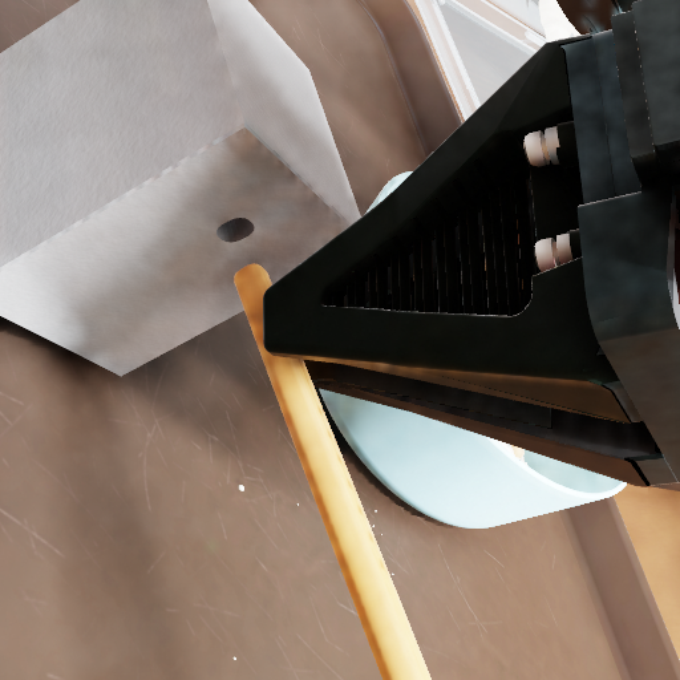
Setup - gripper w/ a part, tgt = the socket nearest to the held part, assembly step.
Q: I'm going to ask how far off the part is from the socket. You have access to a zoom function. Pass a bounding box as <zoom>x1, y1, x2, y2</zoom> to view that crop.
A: <zoom>170, 200, 310, 340</zoom>
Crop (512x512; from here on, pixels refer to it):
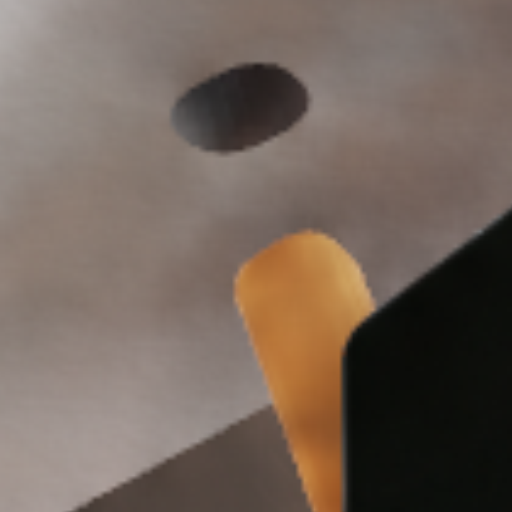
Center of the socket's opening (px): [240, 109]
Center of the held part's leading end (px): [291, 267]
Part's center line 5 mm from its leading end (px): [315, 330]
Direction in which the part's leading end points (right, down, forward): [-0.33, -0.77, 0.55]
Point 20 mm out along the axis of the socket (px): [317, 381]
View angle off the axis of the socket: 54°
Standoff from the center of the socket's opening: 0.012 m
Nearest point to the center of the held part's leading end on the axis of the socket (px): [285, 269]
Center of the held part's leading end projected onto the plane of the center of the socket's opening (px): [245, 106]

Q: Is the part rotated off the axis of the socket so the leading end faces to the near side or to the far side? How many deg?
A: Far side, 5°

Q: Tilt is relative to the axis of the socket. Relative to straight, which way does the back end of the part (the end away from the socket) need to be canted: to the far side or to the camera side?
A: Far side

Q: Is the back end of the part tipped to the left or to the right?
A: right
